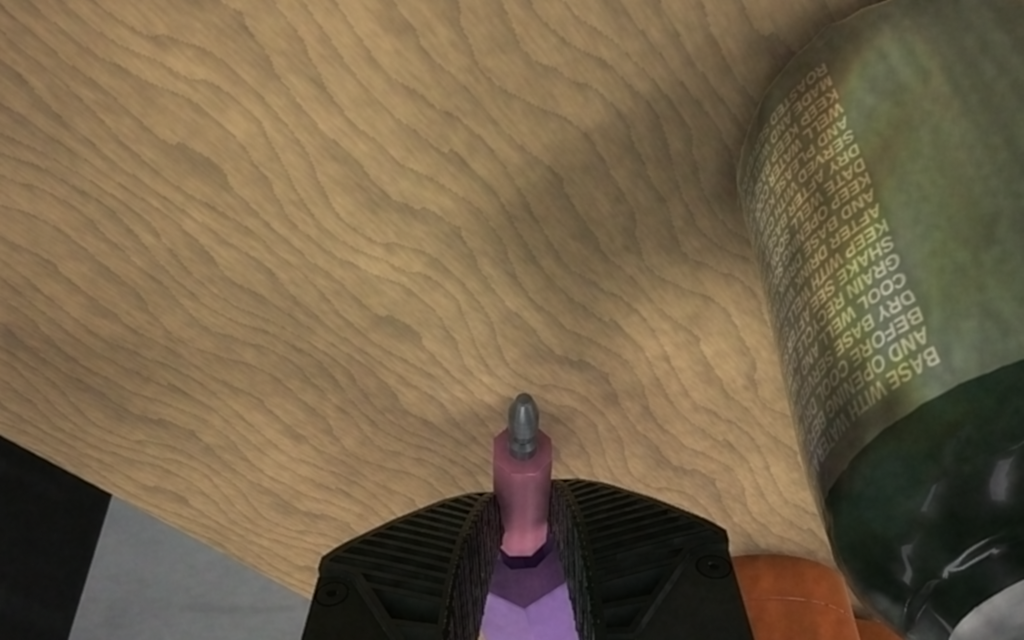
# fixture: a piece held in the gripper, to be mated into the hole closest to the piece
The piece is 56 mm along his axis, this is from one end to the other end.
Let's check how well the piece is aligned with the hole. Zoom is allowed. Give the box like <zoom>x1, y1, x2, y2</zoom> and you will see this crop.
<zoom>390, 390, 590, 590</zoom>
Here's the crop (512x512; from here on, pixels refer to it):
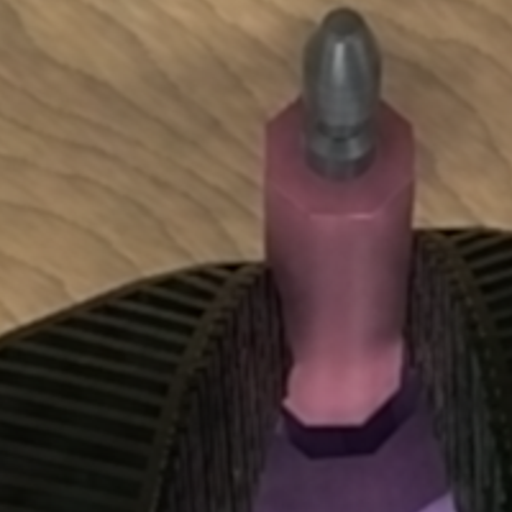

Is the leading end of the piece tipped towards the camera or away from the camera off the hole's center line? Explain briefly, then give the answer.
Leading end at (332, 363)
50 mm back along its center line: (342, 67)
If it were straight, that would be at (239, 43)
The difference has a component of 46.8 px towards the camera
At about 10.63 px/mm, that's 46.8 / 10.63 = 4.4 mm
Its tail end leans asin(4.4 / 50) = 5° that way, so its leading end points away from the camera
Final answer: away

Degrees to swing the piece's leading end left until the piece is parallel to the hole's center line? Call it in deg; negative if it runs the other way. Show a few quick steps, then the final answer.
Leading end at (332, 363)
50 mm back along its center line: (342, 67)
If it were straight, that would be at (239, 43)
The difference has a component of 91.2 px right
At about 13.23 px/mm, that's 91.2 / 13.23 = 6.9 mm
Its tail end leans asin(6.9 / 50) = 8° that way, so its leading end points left
Final answer: -8

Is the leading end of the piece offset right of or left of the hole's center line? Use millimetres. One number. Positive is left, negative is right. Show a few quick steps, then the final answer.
Leading end at (332, 363), hole at (340, 387)
Gap along the axis ≈ 4.0 mm
Pushed straight in, it lands at (338, 385)
Its miss has a component of 1.1 px left
Scale that way ≈ 10.81 px/mm
Offset = 1.1 / 10.81 = 0.1 mm
Final answer: 0.1

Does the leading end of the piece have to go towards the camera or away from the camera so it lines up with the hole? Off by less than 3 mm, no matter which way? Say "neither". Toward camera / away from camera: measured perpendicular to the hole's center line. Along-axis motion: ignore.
neither
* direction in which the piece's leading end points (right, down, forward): [-0.01, 0.62, 0.78]
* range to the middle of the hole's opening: 22.9 cm
